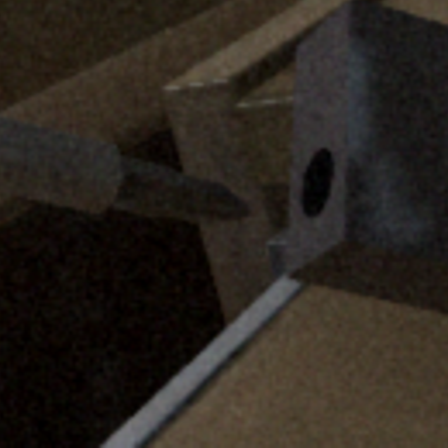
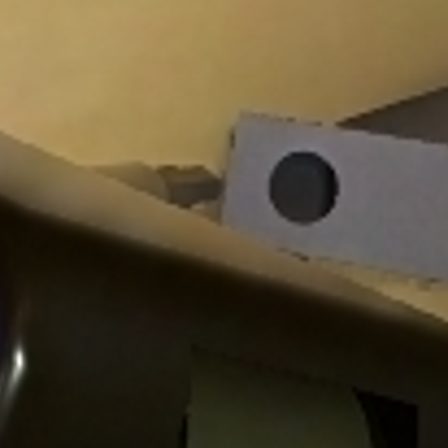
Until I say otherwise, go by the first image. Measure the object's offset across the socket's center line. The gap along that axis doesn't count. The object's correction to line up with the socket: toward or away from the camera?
Away

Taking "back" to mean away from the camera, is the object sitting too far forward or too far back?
too far forward

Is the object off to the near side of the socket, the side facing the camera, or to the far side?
near

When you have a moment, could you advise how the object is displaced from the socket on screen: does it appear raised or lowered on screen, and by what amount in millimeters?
Lowered, 6.2 mm

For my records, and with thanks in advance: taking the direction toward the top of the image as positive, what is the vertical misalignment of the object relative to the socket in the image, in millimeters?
-6.2 mm

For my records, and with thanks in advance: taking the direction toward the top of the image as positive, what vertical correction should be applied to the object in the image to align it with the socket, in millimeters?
+6.2 mm

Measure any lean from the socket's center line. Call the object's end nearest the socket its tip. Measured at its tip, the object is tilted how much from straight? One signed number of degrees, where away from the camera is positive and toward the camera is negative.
+9°

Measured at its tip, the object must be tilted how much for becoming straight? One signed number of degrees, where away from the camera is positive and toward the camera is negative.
-9°
